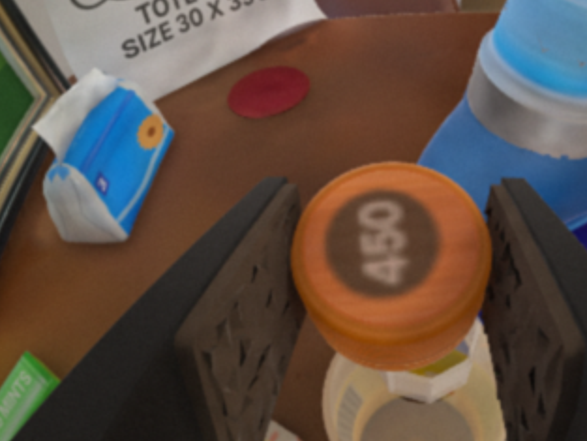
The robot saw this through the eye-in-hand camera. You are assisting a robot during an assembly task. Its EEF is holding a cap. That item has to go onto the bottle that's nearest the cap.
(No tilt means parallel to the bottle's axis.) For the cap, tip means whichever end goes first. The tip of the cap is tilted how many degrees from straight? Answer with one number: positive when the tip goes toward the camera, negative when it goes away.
-9°

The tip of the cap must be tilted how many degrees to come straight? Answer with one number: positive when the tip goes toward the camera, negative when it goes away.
+9°

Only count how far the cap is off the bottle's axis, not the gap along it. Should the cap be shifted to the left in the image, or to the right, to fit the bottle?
It should be shifted to the right.

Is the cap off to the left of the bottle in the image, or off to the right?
It's off to the left.

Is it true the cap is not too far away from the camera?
Yes

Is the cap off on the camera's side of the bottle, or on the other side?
the camera's side
